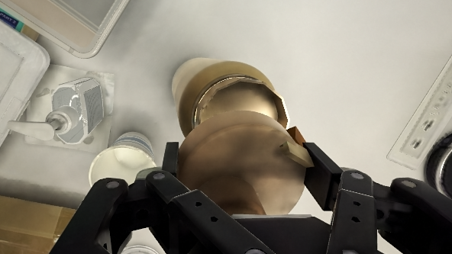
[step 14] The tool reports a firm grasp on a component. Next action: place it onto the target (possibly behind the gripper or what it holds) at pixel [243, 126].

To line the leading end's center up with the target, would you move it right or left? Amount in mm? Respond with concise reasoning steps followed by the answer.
Leading end at [234, 166], target at [243, 126]
Gap along the axis ≈ 26.9 mm
Pushed straight on, it lands at [225, 152]
Its miss has a component of 17.0 px left
Scale that way ≈ 1.38 px/mm
Offset = 17.0 / 1.38 = 12.3 mm
So: 12.3 mm right
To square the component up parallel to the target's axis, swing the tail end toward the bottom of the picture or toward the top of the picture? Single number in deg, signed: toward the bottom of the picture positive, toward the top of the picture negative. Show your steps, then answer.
Leading end at [234, 166]
30 mm back along its center line: [248, 195]
If it were straight, that would be at [249, 189]
The difference has a component of 6.6 px toward the bottom of the picture
At about 1.72 px/mm, that's 6.6 / 1.72 = 3.8 mm
Its tail end leans asin(3.8 / 30) = 7° that way, so its leading end points toward the top of the picture
So: -7
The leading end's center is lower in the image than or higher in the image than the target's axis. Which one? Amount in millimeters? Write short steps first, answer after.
Leading end at [234, 166], target at [243, 126]
Gap along the axis ≈ 26.9 mm
Pushed straight on, it lands at [225, 152]
Its miss has a component of 24.9 px toward the bottom of the picture
Scale that way ≈ 1.34 px/mm
Offset = 24.9 / 1.34 = 18.6 mm
So: 18.6 mm lower
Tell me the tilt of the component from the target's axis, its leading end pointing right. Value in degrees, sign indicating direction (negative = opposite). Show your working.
Leading end at [234, 166]
30 mm back along its center line: [248, 195]
If it were straight, that would be at [249, 189]
The difference has a component of 0.5 px left
At about 1.86 px/mm, that's 0.5 / 1.86 = 0.3 mm
Its tail end leans asin(0.3 / 30) = 1° that way, so its leading end points right
So: 1
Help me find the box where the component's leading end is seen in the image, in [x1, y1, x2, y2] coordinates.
[174, 109, 293, 215]
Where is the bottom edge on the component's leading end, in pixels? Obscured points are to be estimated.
[231, 215]
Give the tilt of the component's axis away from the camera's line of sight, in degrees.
33
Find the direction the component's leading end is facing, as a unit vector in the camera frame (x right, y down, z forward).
[-0.09, -0.39, 0.92]
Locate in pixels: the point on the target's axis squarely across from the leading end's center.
[255, 138]
